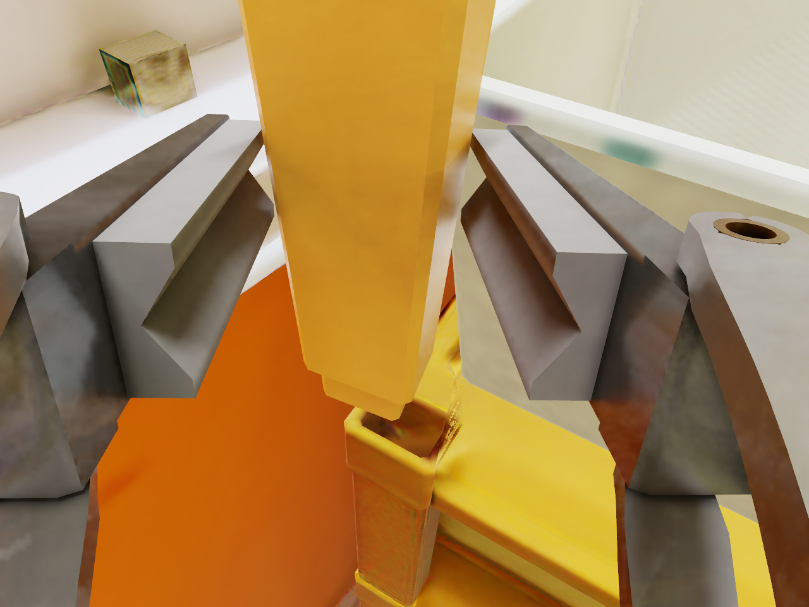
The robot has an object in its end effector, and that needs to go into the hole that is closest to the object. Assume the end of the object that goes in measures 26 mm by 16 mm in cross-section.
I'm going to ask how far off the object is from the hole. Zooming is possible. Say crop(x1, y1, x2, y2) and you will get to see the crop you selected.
crop(150, 120, 600, 570)
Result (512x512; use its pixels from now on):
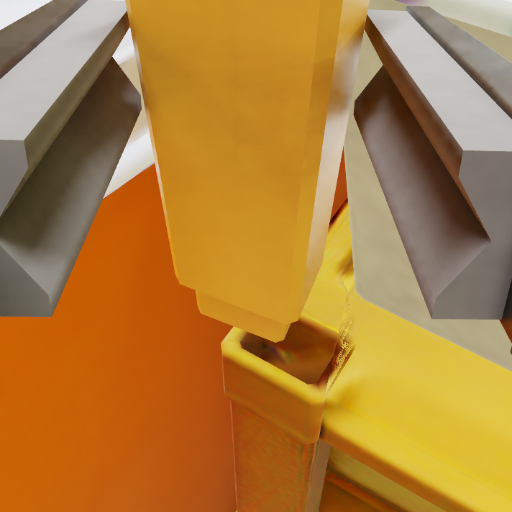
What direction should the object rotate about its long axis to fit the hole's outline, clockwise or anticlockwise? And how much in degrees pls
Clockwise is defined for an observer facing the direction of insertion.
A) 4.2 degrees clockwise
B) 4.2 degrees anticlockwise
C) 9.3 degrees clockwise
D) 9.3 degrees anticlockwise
C
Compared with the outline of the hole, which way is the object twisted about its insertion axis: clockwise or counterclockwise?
It's twisted counterclockwise.
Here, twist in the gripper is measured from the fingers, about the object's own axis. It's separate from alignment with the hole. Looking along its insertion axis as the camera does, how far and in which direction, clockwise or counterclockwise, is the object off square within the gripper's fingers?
It's 22.8° clockwise off square in the fingers.
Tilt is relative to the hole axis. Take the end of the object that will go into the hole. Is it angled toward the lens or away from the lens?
Away from the lens
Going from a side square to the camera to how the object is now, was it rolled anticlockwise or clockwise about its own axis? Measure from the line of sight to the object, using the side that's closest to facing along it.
clockwise
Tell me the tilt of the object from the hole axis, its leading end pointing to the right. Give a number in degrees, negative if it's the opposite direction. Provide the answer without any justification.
-0.6
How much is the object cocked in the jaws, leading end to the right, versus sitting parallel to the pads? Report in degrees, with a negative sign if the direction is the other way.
0.7
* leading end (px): (249, 303)
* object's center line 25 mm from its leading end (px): (249, 257)
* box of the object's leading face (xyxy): [195, 265, 302, 345]
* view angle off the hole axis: 31.8 degrees
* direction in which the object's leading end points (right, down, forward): [-0.05, 0.58, 0.81]
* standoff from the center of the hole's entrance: 21.9 mm
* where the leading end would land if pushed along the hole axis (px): (249, 345)
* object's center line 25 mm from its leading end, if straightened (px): (249, 246)
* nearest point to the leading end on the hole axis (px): (291, 303)
